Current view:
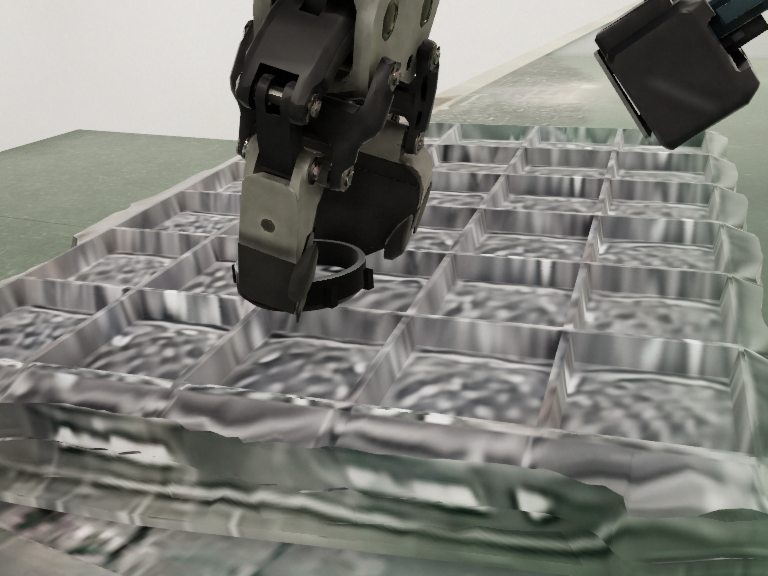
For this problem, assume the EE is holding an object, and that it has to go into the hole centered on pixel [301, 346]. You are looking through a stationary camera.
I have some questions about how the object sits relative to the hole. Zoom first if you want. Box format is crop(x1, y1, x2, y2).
crop(150, 120, 490, 460)
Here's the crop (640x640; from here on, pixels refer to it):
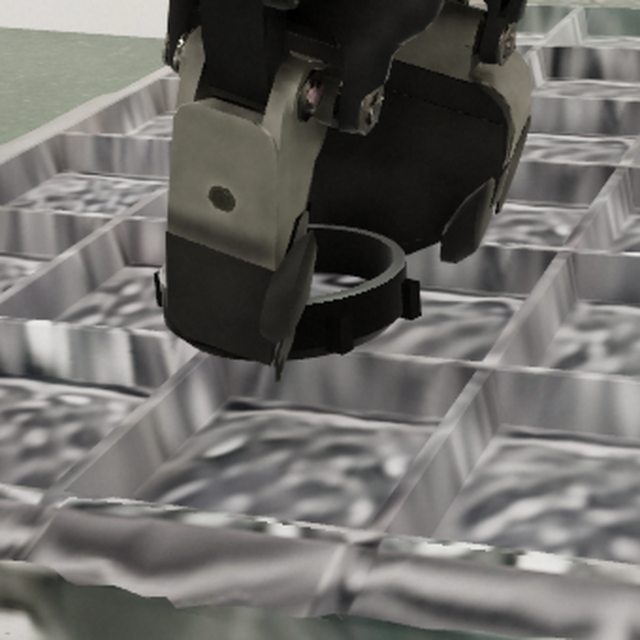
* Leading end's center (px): (287, 320)
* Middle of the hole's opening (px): (285, 425)
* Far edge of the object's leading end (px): (284, 282)
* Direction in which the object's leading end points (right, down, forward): [0.04, 0.93, 0.36]
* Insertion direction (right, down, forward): [0.03, 0.93, 0.38]
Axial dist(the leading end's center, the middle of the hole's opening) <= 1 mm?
No
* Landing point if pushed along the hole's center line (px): (292, 378)
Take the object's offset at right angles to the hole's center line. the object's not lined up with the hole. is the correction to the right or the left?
to the left
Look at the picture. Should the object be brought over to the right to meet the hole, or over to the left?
left
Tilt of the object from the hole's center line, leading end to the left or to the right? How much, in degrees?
0 deg
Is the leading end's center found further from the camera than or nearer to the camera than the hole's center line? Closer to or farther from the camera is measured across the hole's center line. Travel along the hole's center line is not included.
Further
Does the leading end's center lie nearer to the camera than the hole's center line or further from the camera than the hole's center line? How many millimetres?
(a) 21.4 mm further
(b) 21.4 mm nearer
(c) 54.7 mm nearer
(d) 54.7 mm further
a
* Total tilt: 1 deg
